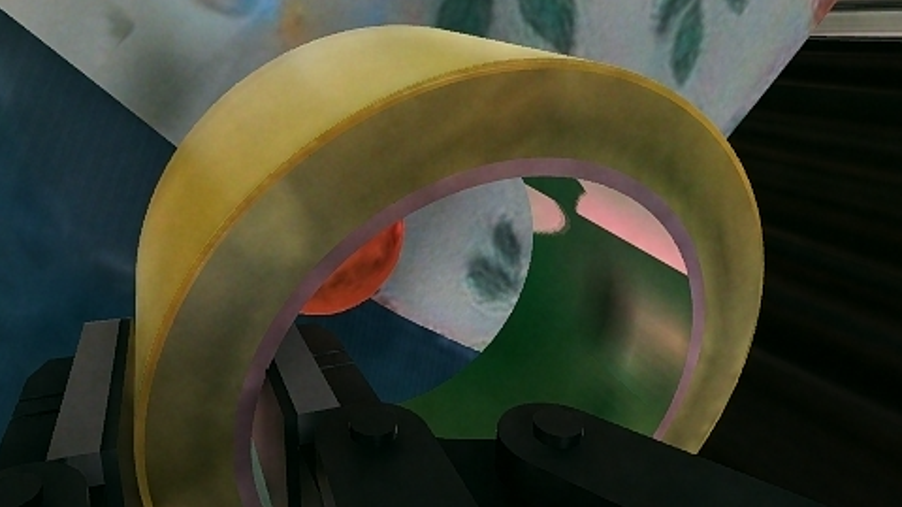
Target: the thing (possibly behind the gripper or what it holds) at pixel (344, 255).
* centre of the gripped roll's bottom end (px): [385, 273]
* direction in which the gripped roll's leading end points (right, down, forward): [-0.31, -0.39, 0.87]
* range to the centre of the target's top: 15.2 cm
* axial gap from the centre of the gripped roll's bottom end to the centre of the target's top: 19 mm
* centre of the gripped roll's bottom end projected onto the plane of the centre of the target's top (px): [357, 245]
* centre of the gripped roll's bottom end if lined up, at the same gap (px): [371, 284]
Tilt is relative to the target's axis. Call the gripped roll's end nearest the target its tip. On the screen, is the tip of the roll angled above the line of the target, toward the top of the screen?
Yes
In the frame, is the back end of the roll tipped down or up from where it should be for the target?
down
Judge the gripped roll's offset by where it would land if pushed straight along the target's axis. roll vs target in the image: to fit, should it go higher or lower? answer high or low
low
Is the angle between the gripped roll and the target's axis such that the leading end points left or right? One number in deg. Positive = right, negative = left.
1
